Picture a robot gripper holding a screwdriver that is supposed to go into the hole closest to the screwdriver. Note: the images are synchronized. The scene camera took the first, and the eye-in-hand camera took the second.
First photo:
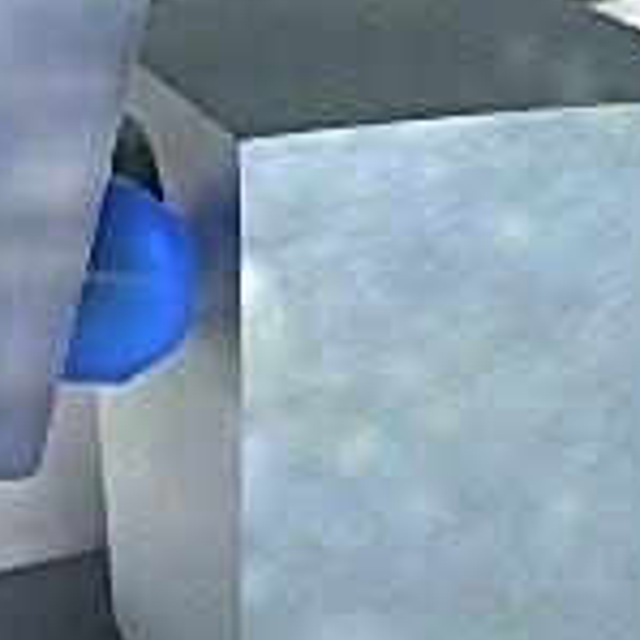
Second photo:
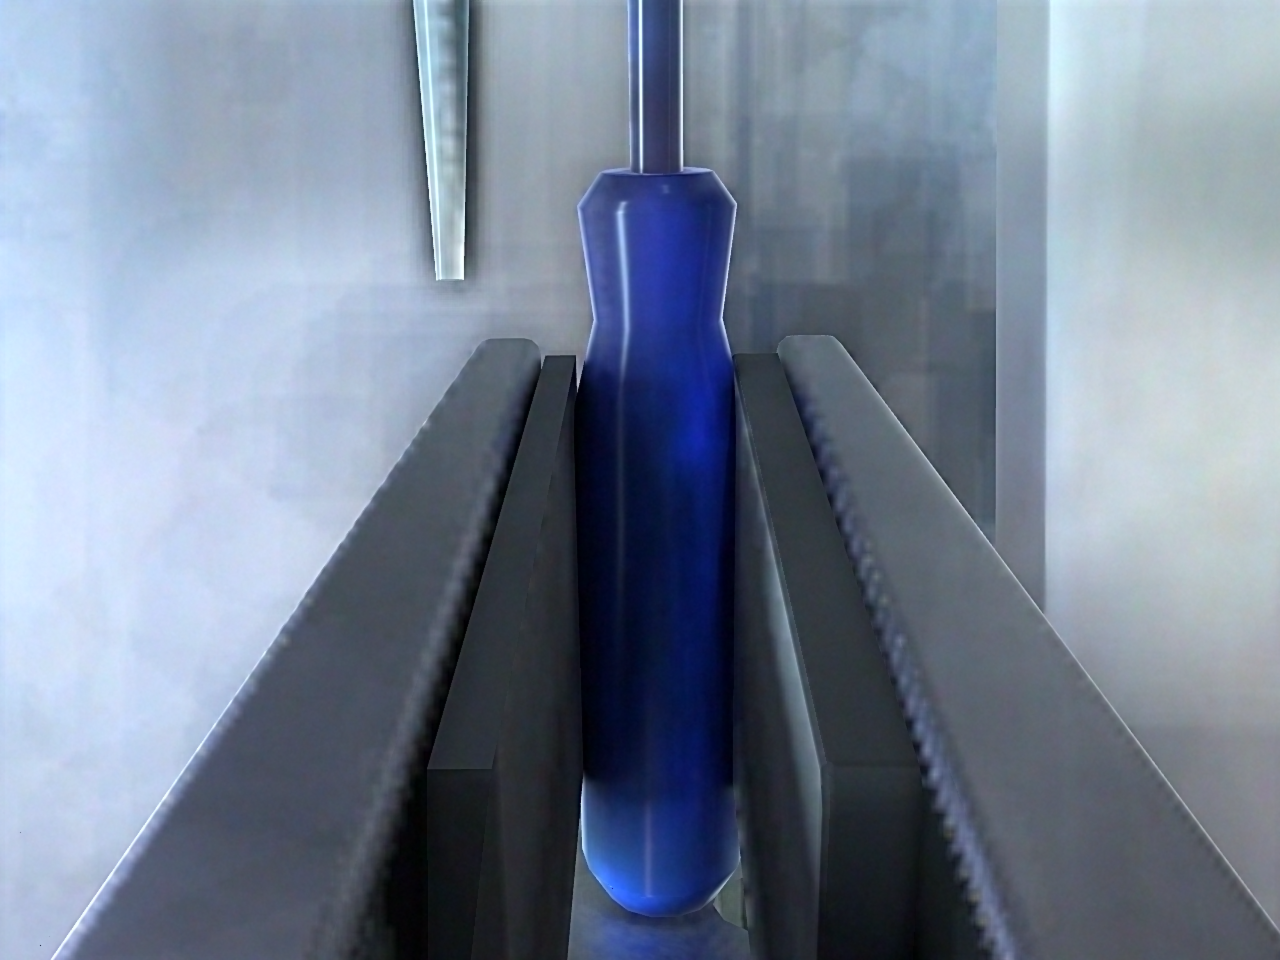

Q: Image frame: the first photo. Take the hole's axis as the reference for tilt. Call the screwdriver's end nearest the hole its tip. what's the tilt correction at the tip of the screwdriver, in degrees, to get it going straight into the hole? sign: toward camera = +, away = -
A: +5°
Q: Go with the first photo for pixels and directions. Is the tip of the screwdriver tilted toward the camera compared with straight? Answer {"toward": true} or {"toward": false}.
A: {"toward": false}
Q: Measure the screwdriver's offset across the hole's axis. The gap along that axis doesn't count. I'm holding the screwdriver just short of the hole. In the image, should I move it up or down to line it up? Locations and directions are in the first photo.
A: up
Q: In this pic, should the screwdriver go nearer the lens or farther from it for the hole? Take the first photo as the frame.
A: Farther
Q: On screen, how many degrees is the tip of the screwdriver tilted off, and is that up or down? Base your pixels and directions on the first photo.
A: 12°, down
